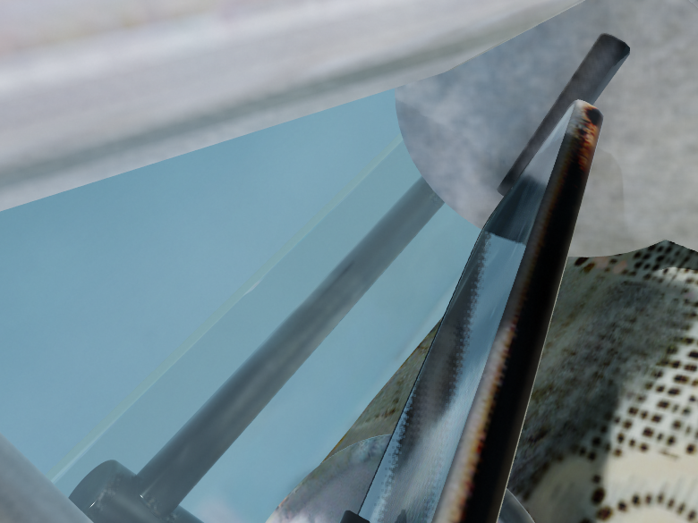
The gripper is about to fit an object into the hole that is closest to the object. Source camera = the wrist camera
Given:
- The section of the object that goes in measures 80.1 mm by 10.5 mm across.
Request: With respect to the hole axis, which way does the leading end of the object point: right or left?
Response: right
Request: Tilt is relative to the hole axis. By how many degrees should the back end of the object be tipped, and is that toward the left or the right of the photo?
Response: 2°, toward the right.
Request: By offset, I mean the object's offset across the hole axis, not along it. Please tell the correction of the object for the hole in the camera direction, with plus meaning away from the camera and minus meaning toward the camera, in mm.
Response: -11.1 mm
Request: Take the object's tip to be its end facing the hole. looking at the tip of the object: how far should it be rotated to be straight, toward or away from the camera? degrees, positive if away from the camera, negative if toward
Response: +4°
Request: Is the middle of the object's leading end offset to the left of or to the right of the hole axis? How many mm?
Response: 1.7 mm left
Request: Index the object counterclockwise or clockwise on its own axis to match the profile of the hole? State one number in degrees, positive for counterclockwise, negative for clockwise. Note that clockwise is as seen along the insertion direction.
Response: 0
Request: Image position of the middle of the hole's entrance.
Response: [556, 128]
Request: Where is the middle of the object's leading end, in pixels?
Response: [537, 171]
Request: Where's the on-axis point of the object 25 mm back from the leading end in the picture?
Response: [520, 218]
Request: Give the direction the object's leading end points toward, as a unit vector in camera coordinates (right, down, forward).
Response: [0.33, -0.61, 0.72]
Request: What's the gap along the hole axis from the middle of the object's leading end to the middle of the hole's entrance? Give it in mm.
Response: 13.9 mm
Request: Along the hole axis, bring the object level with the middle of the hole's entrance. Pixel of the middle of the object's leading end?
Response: [544, 150]
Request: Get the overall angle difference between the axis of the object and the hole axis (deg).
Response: 5
